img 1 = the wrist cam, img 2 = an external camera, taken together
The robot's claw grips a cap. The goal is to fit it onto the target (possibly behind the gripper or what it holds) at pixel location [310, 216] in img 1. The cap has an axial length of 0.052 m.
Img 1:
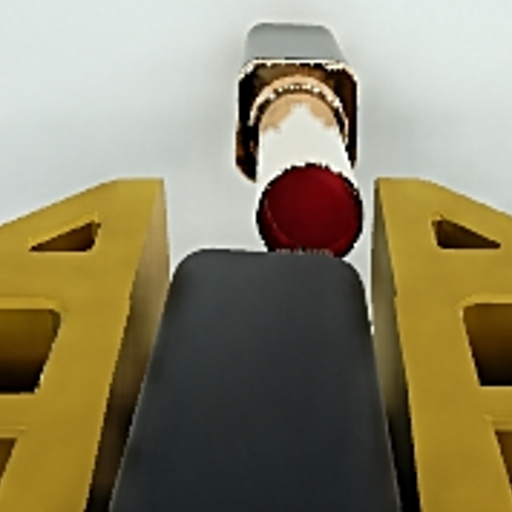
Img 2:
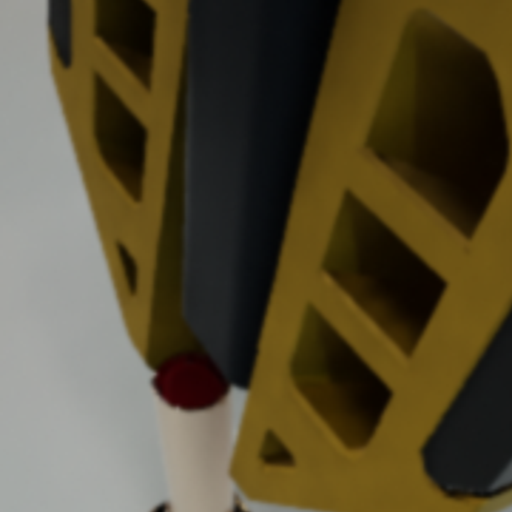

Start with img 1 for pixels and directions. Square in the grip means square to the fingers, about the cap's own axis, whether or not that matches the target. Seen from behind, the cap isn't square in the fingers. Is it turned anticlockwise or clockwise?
clockwise
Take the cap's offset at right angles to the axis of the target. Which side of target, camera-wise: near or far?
Far.
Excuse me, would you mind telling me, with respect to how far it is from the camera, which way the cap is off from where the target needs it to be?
Too far from the camera
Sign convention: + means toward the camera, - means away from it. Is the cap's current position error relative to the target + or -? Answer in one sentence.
The error is -.
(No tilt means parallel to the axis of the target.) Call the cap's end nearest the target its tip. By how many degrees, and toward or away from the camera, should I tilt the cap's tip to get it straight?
4 degrees, away from the camera.
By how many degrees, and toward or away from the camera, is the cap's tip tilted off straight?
4 degrees, toward the camera.
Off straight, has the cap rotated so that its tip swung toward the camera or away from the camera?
Toward the camera
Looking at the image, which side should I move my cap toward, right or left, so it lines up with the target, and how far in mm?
Right, 4.2 mm
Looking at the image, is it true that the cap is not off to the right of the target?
Yes
